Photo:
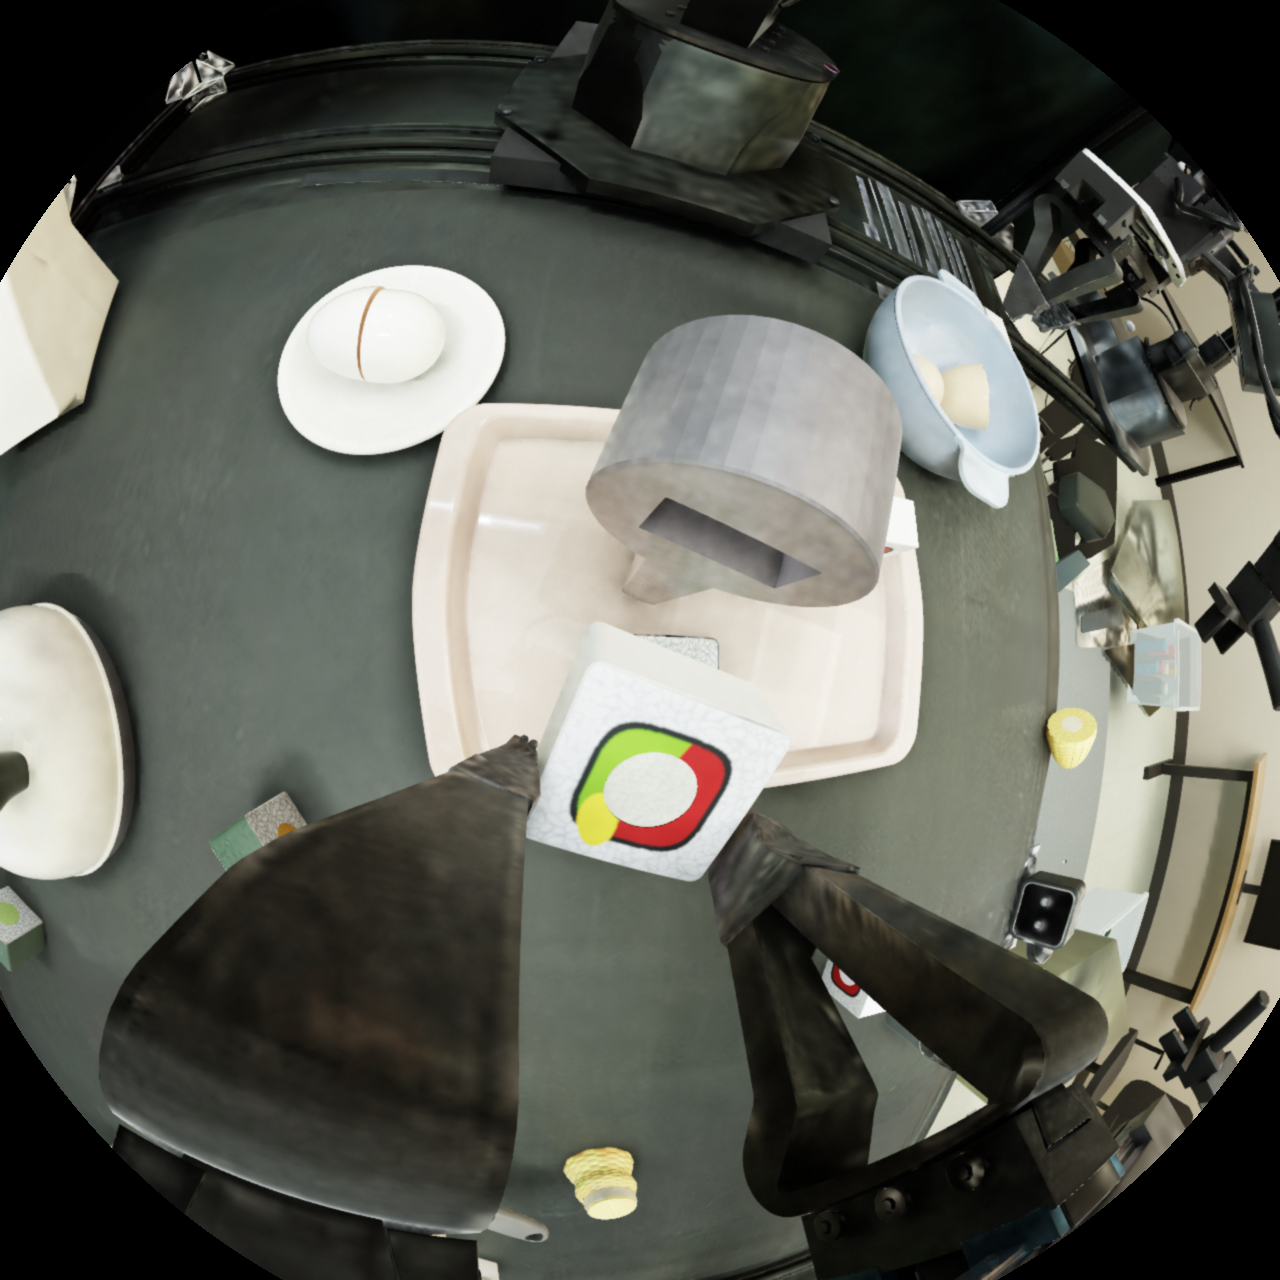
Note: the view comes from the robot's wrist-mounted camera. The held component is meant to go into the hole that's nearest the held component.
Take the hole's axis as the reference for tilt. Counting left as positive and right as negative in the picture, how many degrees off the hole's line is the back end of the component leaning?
8°

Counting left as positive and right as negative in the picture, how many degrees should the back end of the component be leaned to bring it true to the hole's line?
-8°

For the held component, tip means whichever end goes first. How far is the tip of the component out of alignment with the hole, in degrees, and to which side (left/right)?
8 degrees, right

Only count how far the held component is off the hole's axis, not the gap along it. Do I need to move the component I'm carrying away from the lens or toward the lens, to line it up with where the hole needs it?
I need to move it away from the lens.

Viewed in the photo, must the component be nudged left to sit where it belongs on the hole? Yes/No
Yes

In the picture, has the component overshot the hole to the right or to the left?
It has overshot to the right.

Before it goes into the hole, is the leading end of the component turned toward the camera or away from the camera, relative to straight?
toward
